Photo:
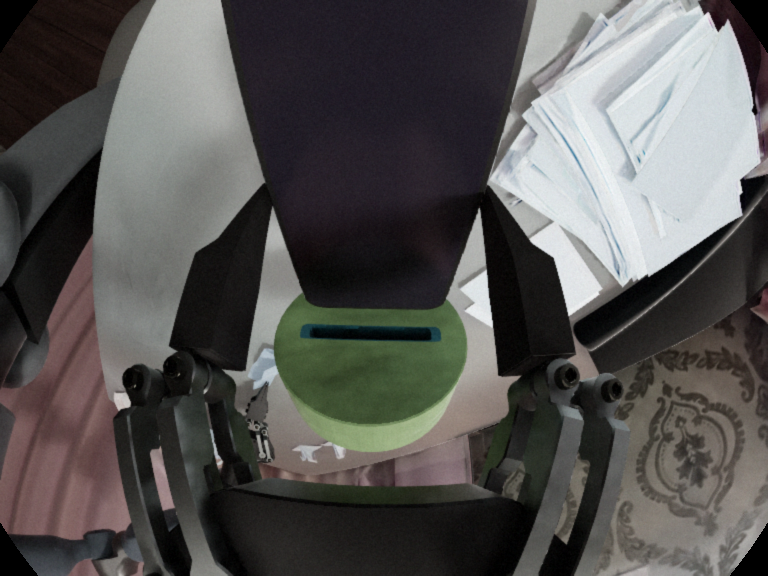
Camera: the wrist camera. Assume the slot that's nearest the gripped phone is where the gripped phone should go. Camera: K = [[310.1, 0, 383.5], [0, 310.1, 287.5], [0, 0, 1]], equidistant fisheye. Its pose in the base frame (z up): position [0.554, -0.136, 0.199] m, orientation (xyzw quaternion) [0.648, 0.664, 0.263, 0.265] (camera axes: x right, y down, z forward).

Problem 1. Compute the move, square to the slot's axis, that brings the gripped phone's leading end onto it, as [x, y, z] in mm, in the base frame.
[0.0, -2.9, 0.1]

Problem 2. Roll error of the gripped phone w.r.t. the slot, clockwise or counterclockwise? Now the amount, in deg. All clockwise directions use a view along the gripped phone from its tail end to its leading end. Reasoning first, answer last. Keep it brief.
Across its leading end, its midline runs from (316, 301) to (434, 304)
Matched to the slot, that would run from (316, 301) to (434, 304)
So it's rolled about 0°
Answer: 0°

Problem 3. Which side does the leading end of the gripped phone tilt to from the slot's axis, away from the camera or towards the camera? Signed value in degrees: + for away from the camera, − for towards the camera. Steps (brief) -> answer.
Leading end at (375, 303)
50 mm back along its center line: (375, 238)
If it were straight, that would be at (375, 218)
The difference has a component of 16.7 px towards the camera
At about 1.37 px/mm, that's 16.7 / 1.37 = 12.2 mm
Its tail end leans asin(12.2 / 50) = 14° that way, so its leading end points away from the camera
Answer: +14
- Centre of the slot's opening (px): (370, 333)
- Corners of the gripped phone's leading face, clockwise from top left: (317, 295), (434, 297), (435, 310), (315, 308)
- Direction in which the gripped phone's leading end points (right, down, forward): [-0.02, 0.53, 0.85]
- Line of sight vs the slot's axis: 38°
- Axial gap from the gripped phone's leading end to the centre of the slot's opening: 25.2 mm
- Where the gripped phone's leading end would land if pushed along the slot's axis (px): (375, 333)
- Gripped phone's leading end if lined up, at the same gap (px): (369, 303)
